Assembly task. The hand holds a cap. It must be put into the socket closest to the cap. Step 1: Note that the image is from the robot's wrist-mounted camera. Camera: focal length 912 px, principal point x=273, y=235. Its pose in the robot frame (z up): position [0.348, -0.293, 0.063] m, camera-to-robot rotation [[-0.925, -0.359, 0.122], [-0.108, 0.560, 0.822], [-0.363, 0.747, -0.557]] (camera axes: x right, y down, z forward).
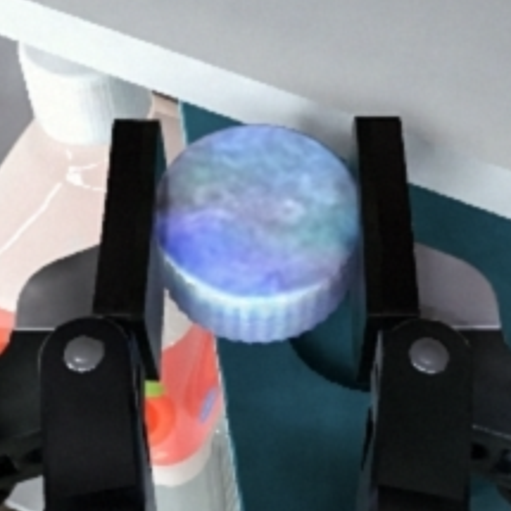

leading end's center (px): x=257, y=252
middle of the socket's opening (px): x=372, y=310
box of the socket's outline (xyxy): [282, 237, 464, 392]
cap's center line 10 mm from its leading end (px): x=257, y=221
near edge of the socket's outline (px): x=372, y=392
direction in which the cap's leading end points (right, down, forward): [-0.01, 0.50, 0.87]
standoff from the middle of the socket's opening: 0.0239 m
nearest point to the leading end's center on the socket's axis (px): x=383, y=233
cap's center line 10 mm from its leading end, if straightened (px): x=256, y=214
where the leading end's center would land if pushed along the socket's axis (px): x=260, y=327
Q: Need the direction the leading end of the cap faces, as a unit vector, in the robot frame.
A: [-0.06, 0.99, -0.10]
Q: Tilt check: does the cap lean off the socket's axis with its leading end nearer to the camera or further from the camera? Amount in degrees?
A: 7° further
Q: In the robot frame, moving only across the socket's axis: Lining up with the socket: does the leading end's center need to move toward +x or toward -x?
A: -x
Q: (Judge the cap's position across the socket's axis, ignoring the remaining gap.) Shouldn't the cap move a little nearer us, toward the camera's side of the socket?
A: No
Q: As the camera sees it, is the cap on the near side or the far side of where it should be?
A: the near side
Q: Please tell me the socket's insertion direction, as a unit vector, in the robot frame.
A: [-0.13, 0.99, 0.00]
